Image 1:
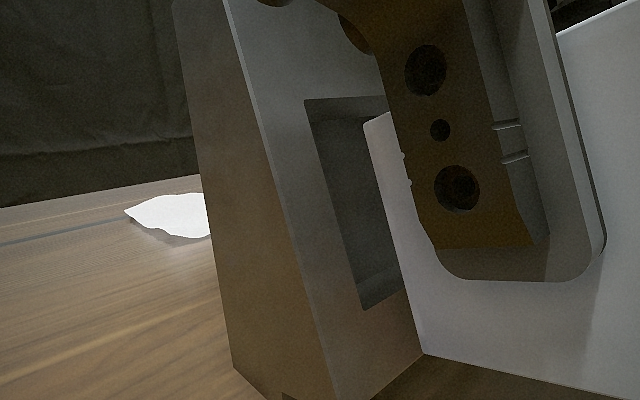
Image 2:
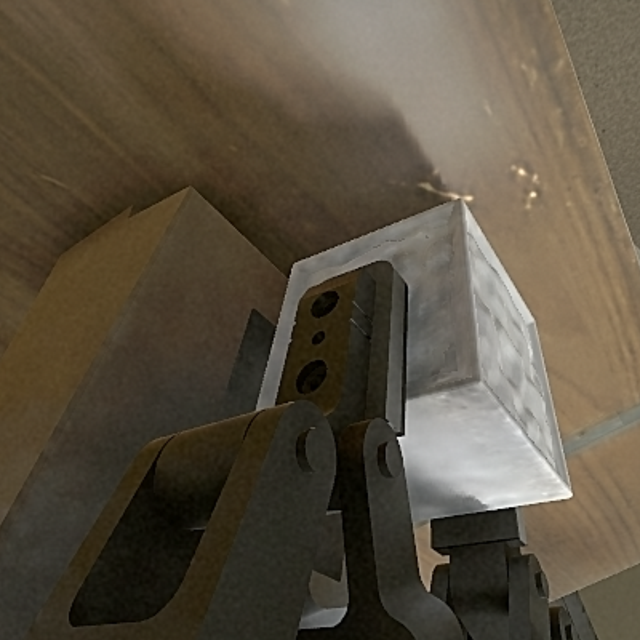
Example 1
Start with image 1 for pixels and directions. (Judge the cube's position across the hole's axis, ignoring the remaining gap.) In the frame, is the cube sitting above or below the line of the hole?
Below
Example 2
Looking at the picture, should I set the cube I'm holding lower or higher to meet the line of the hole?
higher
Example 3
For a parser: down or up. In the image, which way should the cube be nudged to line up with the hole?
up
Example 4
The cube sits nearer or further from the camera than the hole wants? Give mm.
Further, 3.0 mm.
